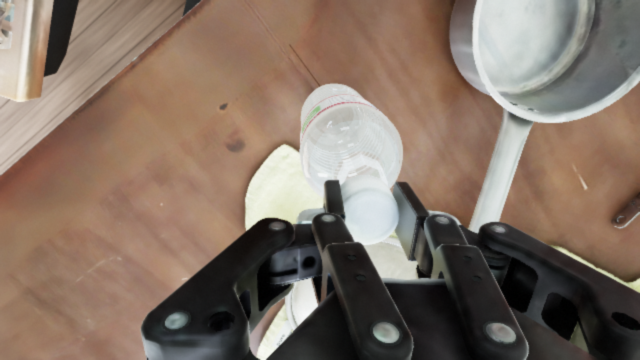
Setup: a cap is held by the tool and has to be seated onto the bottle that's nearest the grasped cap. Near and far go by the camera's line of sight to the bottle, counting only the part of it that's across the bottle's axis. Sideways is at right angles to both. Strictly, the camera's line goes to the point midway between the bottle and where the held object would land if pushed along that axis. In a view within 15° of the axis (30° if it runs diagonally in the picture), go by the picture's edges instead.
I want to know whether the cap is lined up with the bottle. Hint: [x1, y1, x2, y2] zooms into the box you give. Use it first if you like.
[290, 130, 420, 260]
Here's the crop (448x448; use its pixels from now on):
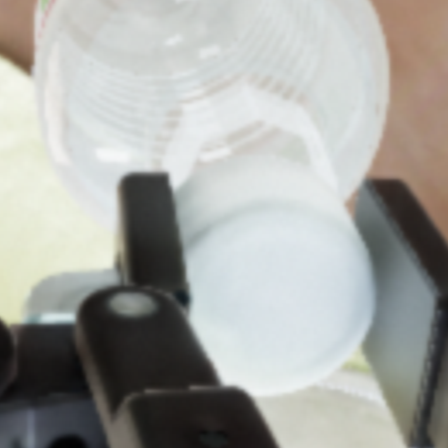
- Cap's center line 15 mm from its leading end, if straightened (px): (267, 297)
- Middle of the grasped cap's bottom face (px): (249, 250)
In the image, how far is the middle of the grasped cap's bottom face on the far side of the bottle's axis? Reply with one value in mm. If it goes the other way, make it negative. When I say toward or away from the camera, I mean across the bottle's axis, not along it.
+7.3
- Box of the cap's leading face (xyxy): [147, 154, 351, 341]
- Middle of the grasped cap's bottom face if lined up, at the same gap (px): (259, 197)
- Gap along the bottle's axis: 2.8 mm
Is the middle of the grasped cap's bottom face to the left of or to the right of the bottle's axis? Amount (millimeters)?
Left, 4.1 mm
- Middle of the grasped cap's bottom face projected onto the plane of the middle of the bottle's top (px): (246, 243)
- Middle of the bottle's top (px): (255, 190)
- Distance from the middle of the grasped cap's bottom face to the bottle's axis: 8.4 mm
